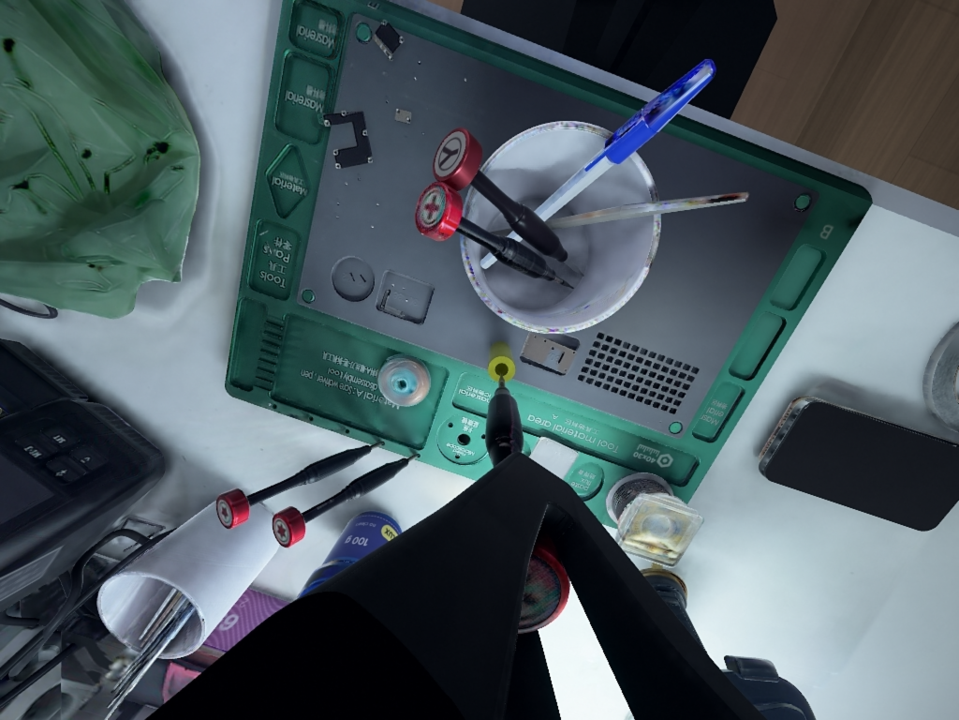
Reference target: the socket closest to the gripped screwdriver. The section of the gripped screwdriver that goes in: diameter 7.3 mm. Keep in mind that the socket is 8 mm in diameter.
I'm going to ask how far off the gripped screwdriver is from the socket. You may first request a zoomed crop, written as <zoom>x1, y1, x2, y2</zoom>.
<zoom>450, 320, 550, 420</zoom>
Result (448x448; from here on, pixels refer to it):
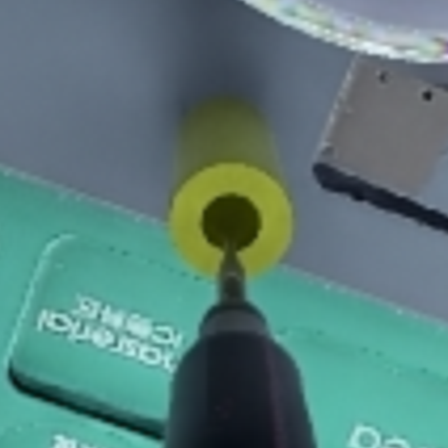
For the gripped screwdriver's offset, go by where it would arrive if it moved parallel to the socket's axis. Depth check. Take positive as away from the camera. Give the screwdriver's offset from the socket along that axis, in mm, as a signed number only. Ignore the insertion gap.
+1.7
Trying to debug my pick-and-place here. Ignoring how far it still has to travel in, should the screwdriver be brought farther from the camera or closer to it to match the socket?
Closer
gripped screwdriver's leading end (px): (229, 241)
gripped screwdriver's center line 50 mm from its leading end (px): (236, 382)
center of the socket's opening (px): (231, 222)
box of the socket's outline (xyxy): [200, 193, 261, 251]
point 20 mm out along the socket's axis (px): (234, 267)
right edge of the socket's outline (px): (261, 220)
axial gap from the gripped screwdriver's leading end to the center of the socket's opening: 3.2 mm
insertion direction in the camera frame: [0.05, -0.23, 0.97]
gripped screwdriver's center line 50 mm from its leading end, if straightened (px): (240, 388)
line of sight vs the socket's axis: 15 degrees
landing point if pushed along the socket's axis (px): (229, 235)
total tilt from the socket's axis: 1 degree
